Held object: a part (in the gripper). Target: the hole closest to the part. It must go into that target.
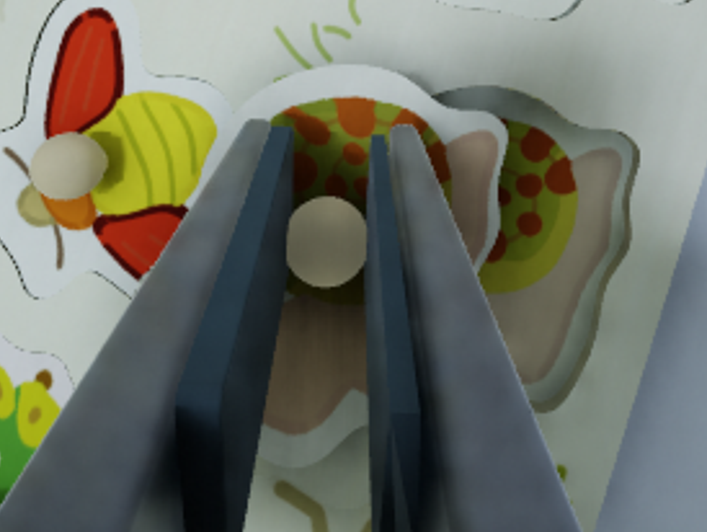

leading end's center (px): (317, 269)
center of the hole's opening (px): (457, 272)
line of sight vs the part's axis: 13°
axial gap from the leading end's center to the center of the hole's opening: 12.6 mm
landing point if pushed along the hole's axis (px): (332, 248)
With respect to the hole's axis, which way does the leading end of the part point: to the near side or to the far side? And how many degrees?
far side, 7°
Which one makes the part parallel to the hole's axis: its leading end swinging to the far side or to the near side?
near side
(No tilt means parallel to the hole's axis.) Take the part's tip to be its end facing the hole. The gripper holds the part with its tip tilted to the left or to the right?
The tip is tilted to the left.
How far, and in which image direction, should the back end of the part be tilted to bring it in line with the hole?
9° to the left
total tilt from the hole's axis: 12°
